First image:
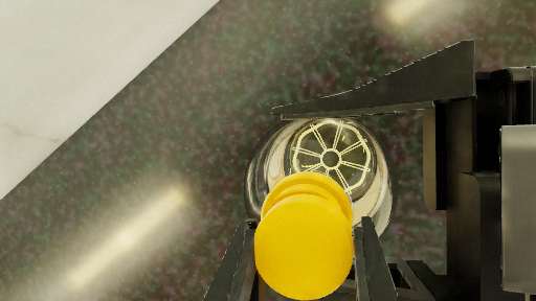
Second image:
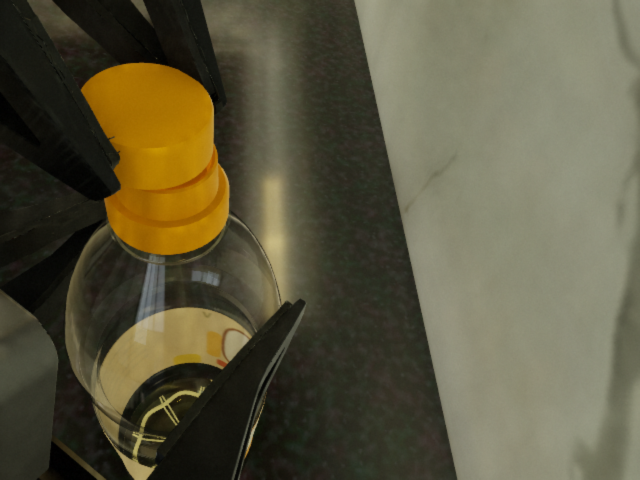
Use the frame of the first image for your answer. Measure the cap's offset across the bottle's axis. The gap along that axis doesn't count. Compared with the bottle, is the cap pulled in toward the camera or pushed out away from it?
Pushed out
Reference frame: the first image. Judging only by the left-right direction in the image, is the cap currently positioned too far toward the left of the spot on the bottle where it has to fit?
No
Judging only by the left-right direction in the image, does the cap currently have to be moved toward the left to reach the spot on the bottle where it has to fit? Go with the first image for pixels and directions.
Yes
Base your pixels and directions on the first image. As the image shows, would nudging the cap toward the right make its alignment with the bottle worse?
Yes
